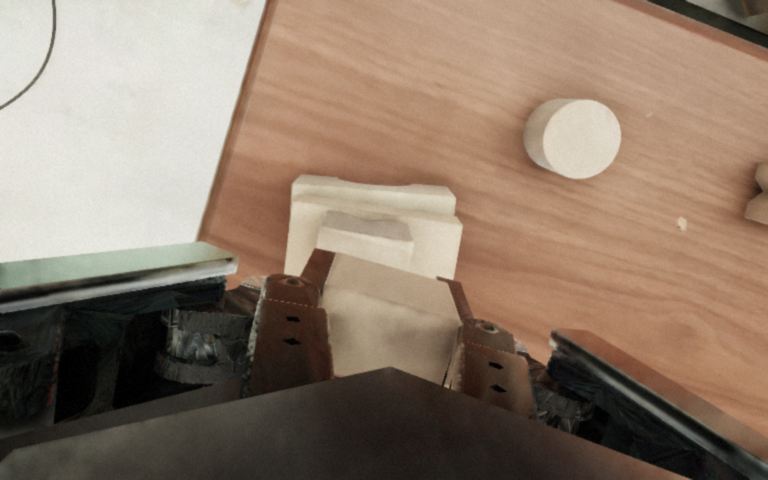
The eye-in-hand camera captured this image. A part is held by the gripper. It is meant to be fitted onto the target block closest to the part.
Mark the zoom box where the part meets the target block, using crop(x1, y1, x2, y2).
crop(260, 150, 500, 390)
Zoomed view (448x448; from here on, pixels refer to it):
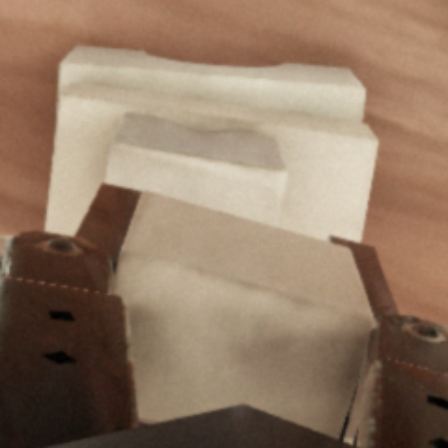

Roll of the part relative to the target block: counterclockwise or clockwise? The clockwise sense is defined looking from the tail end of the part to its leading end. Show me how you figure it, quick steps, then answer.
Across its leading end, its midline runs from (115, 287) to (321, 344)
Matched to the target block, that would run from (112, 298) to (324, 334)
So it's rolled about 6° clockwise
Final answer: clockwise

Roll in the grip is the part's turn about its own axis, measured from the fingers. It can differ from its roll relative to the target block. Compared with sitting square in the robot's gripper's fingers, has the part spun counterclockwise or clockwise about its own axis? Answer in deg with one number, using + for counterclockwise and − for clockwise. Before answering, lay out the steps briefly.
Across its leading end, its midline runs from (115, 287) to (321, 344)
Square in the fingers, that would run from (114, 292) to (322, 340)
So it's rolled about 3° clockwise
Final answer: -3

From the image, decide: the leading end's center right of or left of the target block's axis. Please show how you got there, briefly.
Leading end at (218, 316), target block at (185, 242)
Gap along the axis ≈ 34.9 mm
Pushed straight on, it lands at (217, 243)
Its miss has a component of 31.3 px right
Scale that way ≈ 6.08 px/mm
Offset = 31.3 / 6.08 = 5.1 mm
Final answer: right
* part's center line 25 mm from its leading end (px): (215, 387)
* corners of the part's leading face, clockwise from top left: (142, 188), (352, 247), (291, 438), (88, 383)
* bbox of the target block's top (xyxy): [83, 141, 290, 340]
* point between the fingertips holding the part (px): (223, 277)
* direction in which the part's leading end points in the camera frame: [0.00, -0.20, 0.98]
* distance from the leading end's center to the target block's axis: 5.2 mm
